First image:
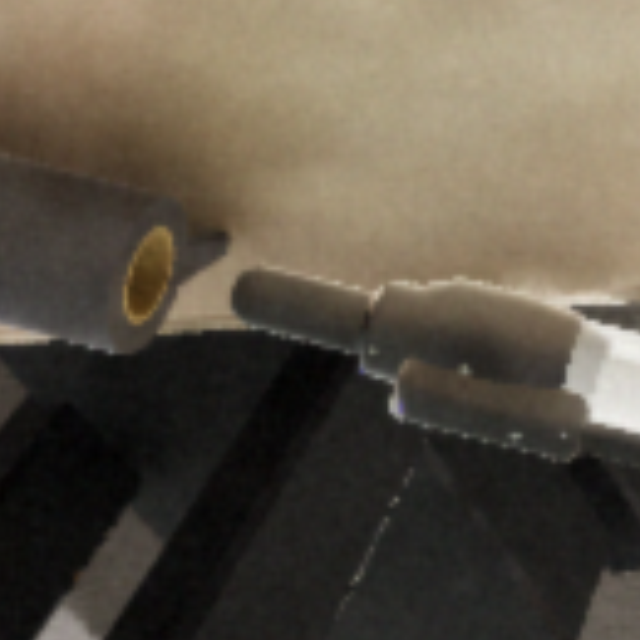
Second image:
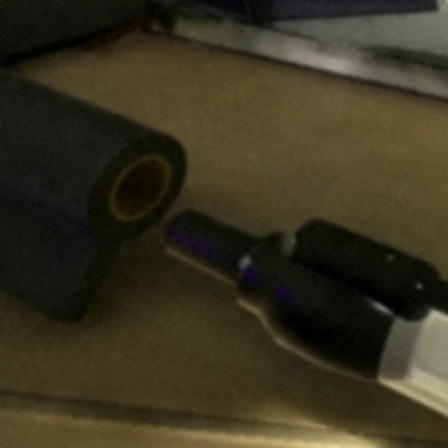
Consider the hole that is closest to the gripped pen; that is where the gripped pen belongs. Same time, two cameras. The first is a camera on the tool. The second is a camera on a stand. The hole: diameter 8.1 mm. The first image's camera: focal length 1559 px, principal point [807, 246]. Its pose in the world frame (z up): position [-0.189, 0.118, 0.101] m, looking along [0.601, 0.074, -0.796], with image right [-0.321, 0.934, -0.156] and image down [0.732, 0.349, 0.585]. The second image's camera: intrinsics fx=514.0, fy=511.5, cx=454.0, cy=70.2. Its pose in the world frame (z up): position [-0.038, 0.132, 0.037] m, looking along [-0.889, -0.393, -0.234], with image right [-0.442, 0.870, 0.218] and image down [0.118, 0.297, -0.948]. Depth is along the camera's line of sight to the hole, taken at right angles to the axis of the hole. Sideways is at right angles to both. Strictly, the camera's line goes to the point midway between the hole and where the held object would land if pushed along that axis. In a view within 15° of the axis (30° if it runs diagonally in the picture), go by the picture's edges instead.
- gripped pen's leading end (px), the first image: [238, 291]
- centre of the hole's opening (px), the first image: [149, 275]
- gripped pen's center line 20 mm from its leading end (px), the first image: [442, 342]
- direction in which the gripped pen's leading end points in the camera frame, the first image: [-0.97, -0.24, 0.01]
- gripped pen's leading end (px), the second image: [175, 226]
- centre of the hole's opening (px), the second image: [141, 187]
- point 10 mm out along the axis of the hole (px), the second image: [200, 213]
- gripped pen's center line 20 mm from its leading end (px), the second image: [304, 286]
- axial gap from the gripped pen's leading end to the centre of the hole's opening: 7.5 mm
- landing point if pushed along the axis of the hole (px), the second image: [131, 206]
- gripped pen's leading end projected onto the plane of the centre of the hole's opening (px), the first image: [162, 272]
